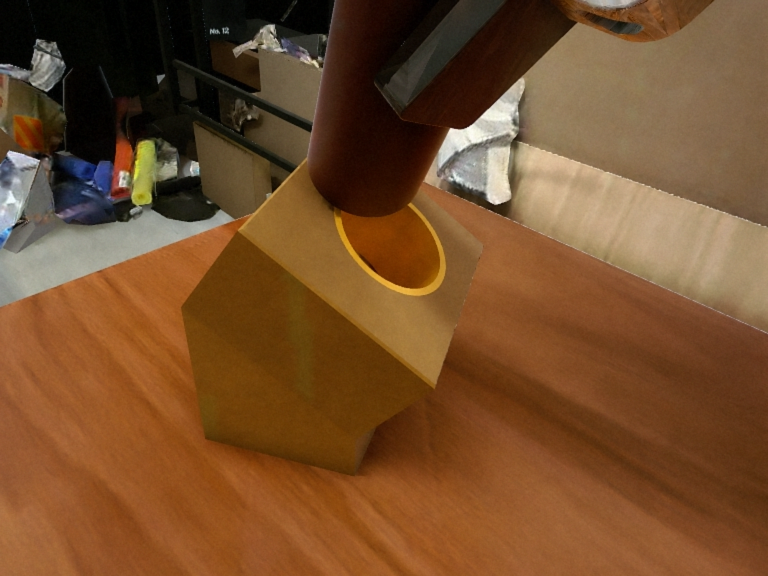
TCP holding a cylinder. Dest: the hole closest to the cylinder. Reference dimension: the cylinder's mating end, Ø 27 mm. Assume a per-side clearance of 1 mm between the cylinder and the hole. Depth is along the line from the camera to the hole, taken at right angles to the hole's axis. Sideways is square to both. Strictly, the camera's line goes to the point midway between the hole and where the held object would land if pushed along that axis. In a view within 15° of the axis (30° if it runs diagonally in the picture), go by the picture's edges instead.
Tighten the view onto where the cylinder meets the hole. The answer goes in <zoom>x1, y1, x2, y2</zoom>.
<zoom>220, 0, 660, 440</zoom>
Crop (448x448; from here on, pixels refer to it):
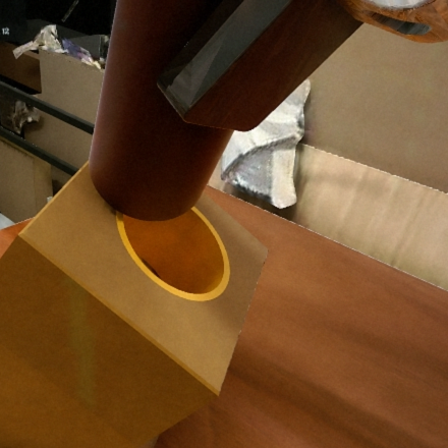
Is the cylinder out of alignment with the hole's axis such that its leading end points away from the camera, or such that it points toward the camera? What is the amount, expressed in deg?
away, 25°
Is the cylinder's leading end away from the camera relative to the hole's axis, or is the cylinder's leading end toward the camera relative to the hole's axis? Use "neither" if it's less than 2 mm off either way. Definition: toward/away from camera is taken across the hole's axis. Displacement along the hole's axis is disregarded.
away
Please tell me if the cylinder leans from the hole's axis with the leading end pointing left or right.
right
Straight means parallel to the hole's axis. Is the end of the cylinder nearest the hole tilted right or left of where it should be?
right
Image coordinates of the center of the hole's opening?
(175,240)
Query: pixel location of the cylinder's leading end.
(147,169)
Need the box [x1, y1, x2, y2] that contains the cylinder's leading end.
[88, 119, 205, 221]
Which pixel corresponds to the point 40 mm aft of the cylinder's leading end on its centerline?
(192,39)
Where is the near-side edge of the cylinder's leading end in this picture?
(114,209)
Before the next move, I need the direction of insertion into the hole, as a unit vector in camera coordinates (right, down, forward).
[-0.58, 0.51, 0.64]
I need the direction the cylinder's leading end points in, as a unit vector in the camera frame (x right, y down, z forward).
[-0.22, 0.37, 0.90]
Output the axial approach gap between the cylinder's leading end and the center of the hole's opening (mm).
7.0 mm
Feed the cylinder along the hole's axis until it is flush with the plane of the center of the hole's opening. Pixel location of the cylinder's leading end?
(131,188)
